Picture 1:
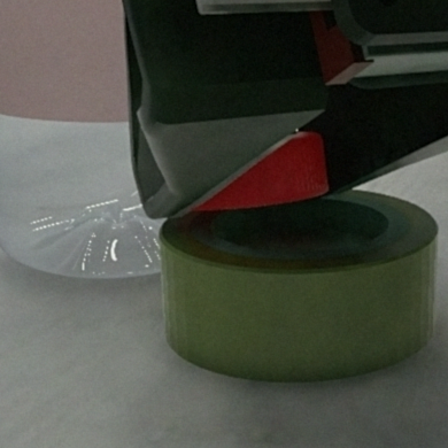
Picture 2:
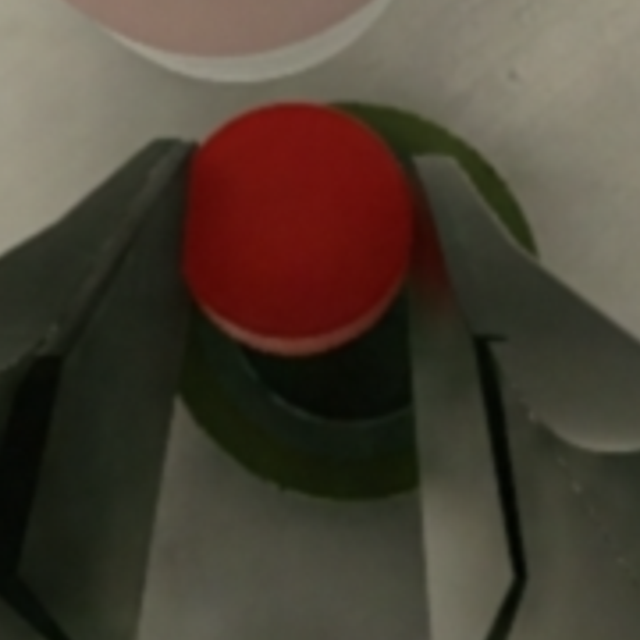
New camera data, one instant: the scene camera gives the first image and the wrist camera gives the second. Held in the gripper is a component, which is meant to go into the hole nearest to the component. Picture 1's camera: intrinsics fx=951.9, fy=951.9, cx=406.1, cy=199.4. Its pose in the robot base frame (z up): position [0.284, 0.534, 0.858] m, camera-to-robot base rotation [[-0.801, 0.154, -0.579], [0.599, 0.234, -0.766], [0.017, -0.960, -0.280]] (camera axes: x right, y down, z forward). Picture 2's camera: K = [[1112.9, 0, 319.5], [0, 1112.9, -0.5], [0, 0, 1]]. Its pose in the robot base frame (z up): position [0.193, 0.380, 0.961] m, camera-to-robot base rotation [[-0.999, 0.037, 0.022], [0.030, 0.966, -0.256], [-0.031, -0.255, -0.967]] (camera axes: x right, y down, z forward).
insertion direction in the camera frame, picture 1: [-0.02, 0.96, 0.28]
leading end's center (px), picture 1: x=248, y=197
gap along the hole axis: 4 mm
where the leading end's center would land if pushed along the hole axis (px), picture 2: x=296, y=236
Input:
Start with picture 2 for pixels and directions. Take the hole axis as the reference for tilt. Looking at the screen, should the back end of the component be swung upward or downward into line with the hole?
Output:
downward
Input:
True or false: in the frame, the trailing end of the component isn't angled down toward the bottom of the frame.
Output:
True
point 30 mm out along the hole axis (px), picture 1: x=298, y=69
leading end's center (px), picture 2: x=295, y=234
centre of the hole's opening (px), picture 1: x=300, y=222
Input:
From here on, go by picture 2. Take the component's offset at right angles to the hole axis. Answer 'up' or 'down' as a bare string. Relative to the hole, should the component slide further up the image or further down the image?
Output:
down
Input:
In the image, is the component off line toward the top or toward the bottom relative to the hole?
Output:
Toward the top
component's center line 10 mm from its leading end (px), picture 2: x=292, y=216
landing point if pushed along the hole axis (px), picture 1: x=249, y=218
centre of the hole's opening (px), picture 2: x=349, y=293
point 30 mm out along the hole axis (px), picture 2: x=347, y=294
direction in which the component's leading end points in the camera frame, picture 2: [0.02, 0.43, 0.90]
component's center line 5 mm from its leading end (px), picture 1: x=245, y=172
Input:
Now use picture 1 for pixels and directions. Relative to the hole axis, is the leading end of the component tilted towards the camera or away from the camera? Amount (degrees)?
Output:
10° towards
